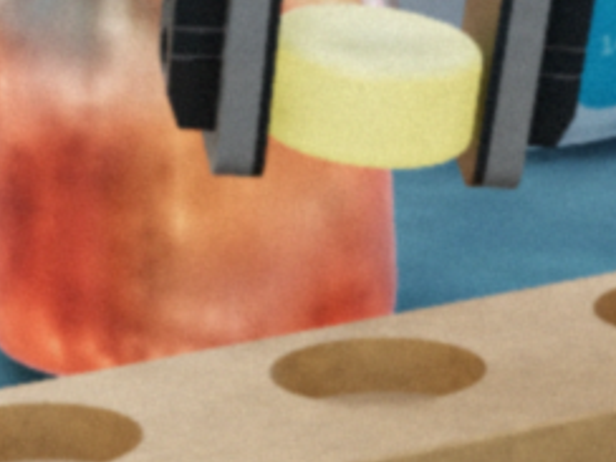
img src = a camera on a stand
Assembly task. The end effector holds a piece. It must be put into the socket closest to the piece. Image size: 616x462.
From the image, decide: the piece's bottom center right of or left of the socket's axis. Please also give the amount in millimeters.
1.3 mm left
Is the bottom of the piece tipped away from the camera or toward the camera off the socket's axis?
Away
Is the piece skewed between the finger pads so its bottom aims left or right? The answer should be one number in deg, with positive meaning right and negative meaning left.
-1
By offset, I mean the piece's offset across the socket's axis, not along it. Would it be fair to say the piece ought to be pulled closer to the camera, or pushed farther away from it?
pushed
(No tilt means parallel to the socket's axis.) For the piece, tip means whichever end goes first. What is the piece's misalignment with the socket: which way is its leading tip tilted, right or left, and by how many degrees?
Left, 8 degrees
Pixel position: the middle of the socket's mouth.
(377, 369)
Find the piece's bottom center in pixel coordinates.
(362, 132)
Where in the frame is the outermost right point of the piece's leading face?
(469, 145)
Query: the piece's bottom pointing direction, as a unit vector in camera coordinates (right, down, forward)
[-0.13, 0.91, 0.40]
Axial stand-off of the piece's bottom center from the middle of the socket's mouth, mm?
35.2 mm
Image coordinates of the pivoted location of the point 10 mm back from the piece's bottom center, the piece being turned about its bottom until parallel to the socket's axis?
(361, 60)
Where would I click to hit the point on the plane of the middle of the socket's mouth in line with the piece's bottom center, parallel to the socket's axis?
(368, 379)
